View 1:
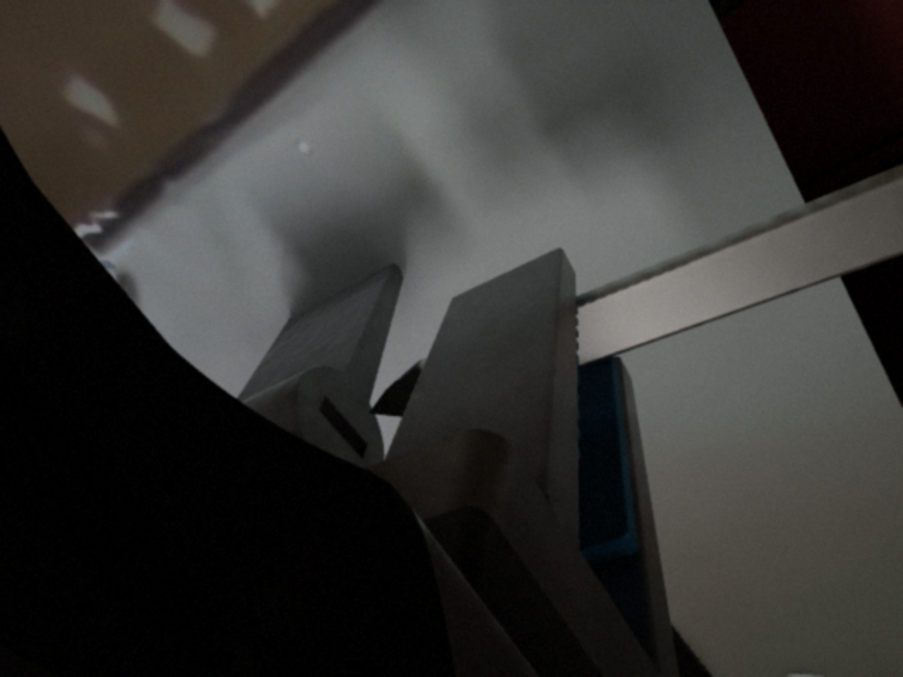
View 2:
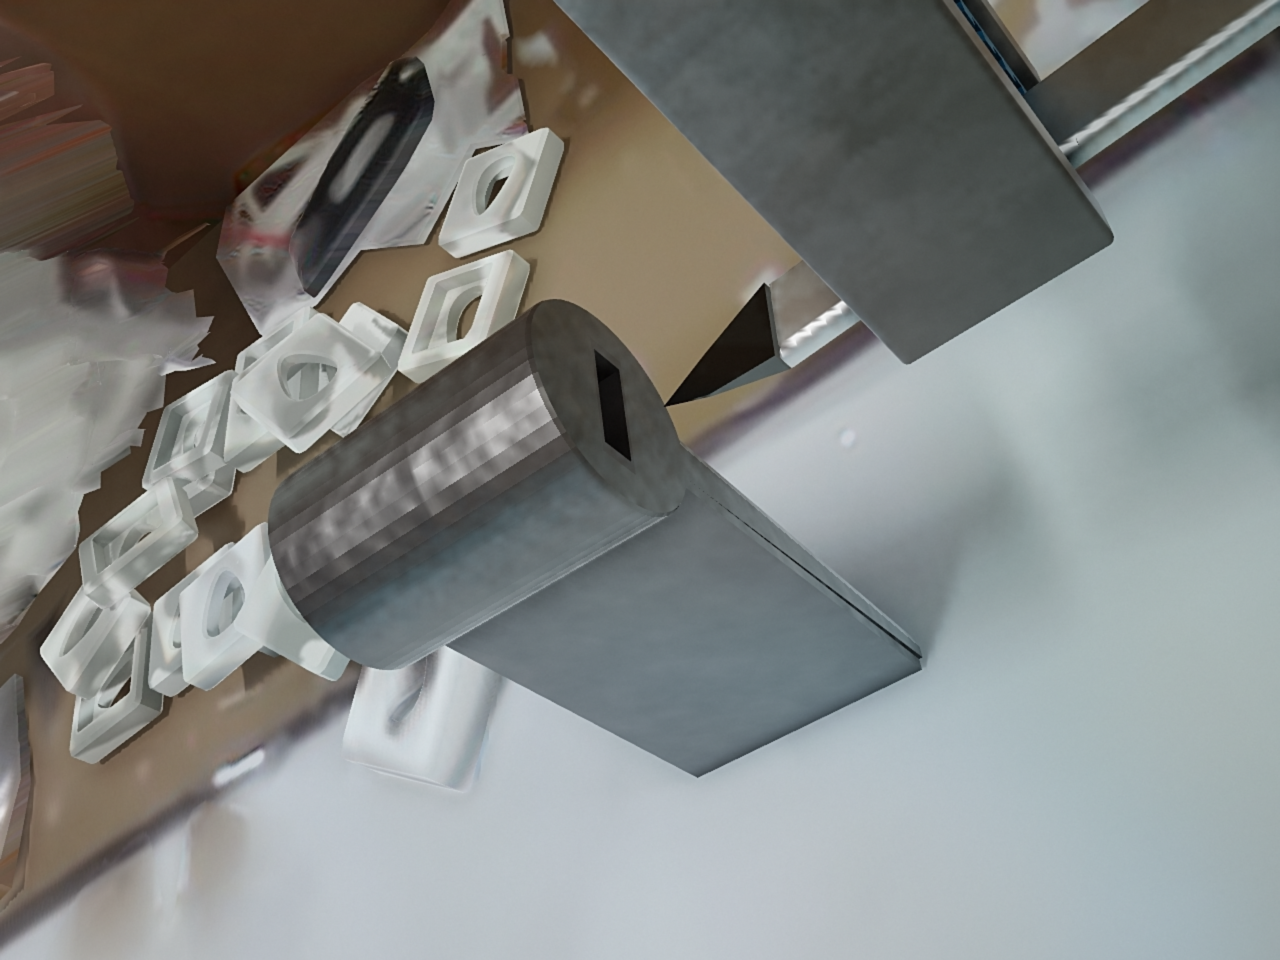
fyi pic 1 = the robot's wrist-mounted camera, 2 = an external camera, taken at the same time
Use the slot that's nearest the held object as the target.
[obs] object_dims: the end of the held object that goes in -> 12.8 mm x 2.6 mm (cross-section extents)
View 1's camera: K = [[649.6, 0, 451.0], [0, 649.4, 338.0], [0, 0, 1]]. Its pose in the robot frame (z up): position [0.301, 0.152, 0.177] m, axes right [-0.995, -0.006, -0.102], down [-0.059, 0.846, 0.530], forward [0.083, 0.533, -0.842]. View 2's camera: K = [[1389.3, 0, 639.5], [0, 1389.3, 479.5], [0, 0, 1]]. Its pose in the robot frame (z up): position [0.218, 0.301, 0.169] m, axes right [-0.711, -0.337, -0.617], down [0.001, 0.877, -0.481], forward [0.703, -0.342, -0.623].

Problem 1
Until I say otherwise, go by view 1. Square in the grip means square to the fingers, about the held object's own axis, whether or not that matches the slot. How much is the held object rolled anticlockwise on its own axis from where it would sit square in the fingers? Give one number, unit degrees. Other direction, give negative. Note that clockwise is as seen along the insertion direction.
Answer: -1

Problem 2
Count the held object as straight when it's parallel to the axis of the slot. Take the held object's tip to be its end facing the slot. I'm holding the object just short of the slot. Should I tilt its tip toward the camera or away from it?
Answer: Toward the camera.

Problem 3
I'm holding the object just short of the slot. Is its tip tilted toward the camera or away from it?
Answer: Away from the camera.

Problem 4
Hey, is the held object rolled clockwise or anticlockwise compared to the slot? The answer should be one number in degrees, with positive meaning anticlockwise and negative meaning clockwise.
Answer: -6

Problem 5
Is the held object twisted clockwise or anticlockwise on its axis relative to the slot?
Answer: clockwise

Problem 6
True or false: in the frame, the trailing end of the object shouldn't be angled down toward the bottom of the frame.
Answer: True

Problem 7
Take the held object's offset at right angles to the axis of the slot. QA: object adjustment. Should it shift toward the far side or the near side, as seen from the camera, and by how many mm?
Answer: Near side, 3.6 mm

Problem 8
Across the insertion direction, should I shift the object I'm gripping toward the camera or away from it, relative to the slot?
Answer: I should shift it toward the camera.
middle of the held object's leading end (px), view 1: (368, 413)
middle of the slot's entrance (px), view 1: (344, 427)
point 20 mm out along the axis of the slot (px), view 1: (424, 392)
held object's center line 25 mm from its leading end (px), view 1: (469, 375)
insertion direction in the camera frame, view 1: [-0.84, 0.40, 0.35]
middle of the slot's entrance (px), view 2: (612, 404)
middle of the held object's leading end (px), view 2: (663, 407)
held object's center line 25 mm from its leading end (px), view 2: (835, 282)
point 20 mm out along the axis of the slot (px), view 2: (754, 314)
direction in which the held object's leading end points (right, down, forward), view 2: [-0.72, 0.51, 0.47]
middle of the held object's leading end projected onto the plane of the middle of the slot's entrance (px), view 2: (631, 426)
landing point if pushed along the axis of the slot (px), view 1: (351, 421)
